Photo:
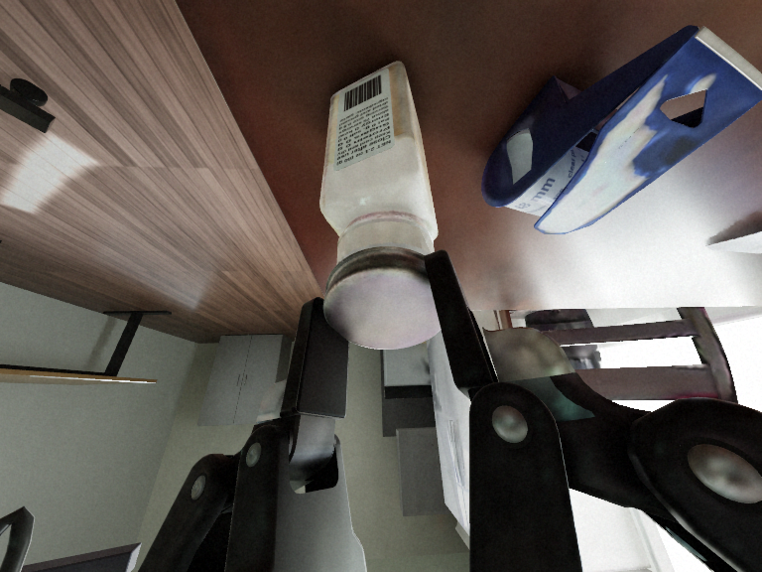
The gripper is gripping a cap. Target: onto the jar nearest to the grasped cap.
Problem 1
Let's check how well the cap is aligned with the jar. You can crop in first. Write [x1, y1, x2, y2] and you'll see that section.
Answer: [330, 180, 500, 350]
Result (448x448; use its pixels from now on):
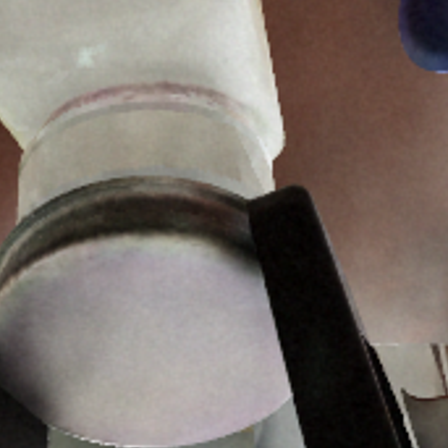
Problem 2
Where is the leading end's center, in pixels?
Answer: (147, 304)
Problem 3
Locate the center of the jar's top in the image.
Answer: (147, 244)
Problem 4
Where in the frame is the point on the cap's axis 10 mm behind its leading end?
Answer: (147, 360)
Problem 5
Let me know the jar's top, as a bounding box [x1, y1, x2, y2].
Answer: [16, 167, 277, 296]
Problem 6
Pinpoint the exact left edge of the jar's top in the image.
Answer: (17, 250)
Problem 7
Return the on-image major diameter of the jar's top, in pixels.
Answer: 261 px
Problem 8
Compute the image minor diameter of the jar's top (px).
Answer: 129 px
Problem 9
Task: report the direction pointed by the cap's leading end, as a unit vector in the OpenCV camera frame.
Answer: [0.03, -0.70, 0.71]
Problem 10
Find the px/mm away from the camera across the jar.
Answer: 3.2
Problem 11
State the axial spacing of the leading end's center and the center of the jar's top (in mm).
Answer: 9.9 mm
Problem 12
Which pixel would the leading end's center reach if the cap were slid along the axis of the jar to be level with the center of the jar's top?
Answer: (145, 243)
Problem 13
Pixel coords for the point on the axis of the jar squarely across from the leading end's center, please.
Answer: (150, 305)
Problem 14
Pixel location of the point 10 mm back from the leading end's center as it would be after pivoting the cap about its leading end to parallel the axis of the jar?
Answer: (150, 372)
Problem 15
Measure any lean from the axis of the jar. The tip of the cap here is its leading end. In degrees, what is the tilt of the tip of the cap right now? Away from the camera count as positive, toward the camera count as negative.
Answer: +20°
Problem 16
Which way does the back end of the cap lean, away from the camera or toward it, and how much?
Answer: Toward the camera, 20 degrees.
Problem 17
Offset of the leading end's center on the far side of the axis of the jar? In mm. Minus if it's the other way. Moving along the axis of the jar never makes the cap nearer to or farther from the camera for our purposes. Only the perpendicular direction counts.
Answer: -0.3
